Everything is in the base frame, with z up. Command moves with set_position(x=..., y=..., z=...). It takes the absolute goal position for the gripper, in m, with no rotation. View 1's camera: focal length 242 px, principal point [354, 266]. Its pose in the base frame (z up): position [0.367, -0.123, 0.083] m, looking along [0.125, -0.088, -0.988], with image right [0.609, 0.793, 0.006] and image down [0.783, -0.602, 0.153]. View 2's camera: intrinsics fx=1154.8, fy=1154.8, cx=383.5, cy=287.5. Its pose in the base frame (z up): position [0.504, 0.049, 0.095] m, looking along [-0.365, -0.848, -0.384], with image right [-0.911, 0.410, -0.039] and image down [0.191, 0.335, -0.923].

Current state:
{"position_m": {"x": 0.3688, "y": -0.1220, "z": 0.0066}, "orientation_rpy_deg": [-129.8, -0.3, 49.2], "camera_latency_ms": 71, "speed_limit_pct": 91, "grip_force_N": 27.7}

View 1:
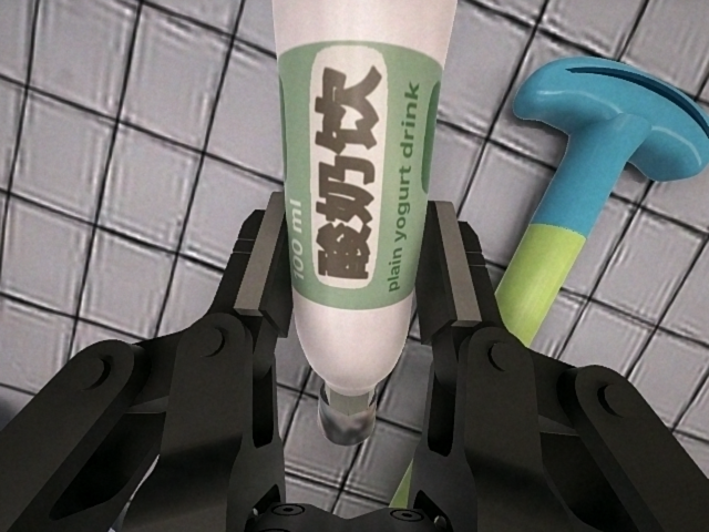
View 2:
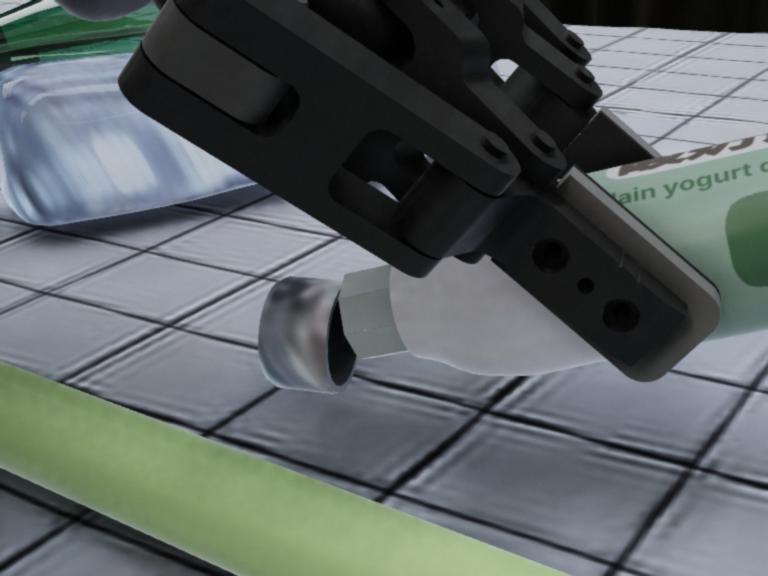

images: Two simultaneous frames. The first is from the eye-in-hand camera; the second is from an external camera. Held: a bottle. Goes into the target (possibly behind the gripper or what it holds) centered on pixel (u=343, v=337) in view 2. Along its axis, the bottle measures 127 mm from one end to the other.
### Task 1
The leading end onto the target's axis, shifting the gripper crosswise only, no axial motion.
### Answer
set_position(x=0.3686, y=-0.1224, z=0.0009)
